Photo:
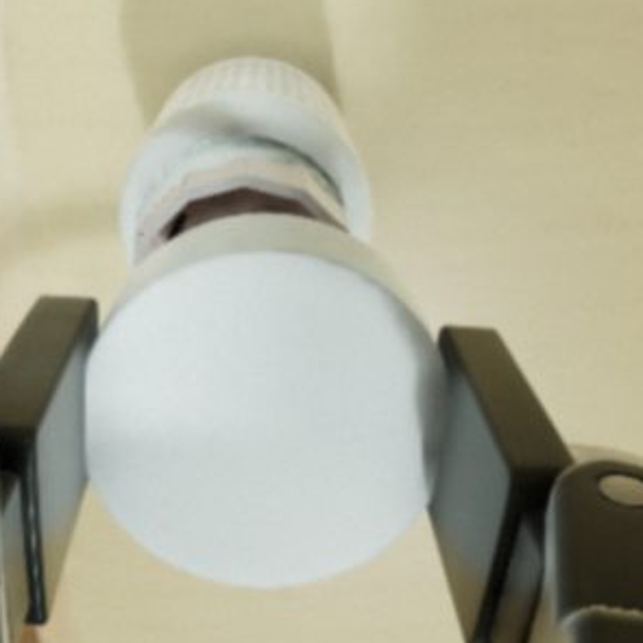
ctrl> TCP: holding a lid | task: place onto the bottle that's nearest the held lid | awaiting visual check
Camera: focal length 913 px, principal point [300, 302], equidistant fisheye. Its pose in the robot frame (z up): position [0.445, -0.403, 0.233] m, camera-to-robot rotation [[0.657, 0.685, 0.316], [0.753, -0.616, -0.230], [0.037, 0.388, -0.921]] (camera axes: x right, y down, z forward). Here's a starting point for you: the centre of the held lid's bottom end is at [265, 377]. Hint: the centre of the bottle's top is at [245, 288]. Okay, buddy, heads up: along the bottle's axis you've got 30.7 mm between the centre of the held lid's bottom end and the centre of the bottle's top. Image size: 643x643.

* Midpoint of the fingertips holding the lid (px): [266, 382]
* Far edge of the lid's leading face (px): [262, 521]
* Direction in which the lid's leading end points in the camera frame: [-0.03, -0.32, 0.95]
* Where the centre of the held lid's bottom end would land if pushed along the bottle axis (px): [265, 289]
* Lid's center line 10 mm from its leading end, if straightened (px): [265, 415]

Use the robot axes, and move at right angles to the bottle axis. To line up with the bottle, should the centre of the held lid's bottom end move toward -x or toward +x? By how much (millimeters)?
2.3 mm -x

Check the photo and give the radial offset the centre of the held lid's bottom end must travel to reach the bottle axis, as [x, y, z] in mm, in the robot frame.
[-2.3, -2.3, 0.0]

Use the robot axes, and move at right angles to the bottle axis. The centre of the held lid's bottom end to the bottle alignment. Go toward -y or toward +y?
-y

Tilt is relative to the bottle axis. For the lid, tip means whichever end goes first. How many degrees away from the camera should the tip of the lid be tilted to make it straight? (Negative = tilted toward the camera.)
-4°

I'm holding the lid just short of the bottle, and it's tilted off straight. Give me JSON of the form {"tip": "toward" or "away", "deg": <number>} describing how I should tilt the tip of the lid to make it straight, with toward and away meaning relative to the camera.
{"tip": "toward", "deg": 4}

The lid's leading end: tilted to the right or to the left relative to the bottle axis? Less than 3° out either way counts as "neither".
neither

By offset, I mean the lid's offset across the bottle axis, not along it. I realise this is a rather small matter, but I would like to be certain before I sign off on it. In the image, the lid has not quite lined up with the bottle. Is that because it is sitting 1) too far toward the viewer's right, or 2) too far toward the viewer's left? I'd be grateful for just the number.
1

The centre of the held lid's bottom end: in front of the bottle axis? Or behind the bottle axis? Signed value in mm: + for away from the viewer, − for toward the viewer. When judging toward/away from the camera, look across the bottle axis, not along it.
0.1
